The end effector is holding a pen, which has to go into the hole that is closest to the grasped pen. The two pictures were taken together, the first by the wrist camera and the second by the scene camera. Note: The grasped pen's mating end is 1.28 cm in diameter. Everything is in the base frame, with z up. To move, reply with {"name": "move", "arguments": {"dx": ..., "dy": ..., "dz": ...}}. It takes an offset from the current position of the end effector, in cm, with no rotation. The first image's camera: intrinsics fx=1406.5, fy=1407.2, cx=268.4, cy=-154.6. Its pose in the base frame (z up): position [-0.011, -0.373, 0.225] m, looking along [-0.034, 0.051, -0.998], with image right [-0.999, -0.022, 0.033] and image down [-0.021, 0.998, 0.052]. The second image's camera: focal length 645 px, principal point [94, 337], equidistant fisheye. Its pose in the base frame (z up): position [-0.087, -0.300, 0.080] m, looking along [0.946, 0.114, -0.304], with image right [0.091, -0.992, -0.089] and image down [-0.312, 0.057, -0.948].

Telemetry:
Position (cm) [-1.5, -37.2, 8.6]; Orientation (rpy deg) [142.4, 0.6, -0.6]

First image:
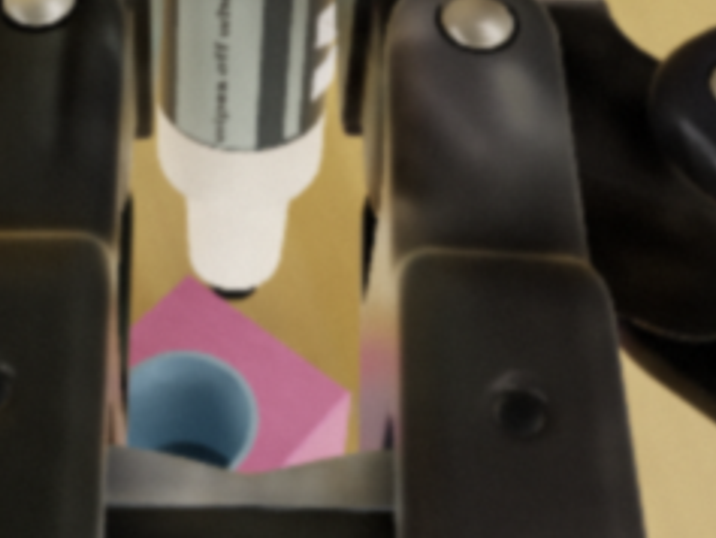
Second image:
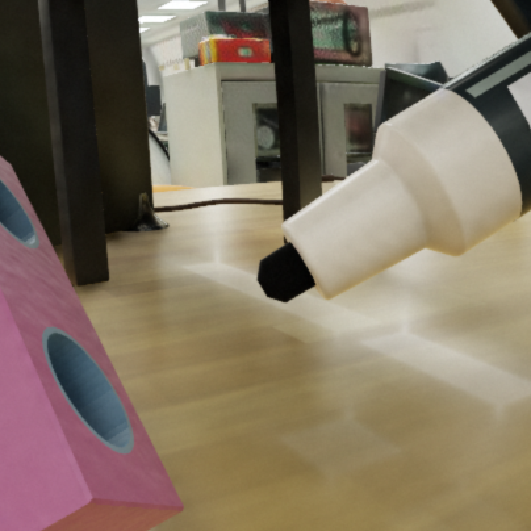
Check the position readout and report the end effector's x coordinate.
-1.5 cm

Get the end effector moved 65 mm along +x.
{"name": "move", "arguments": {"dx": 6.5, "dy": 0.0, "dz": 0.0}}
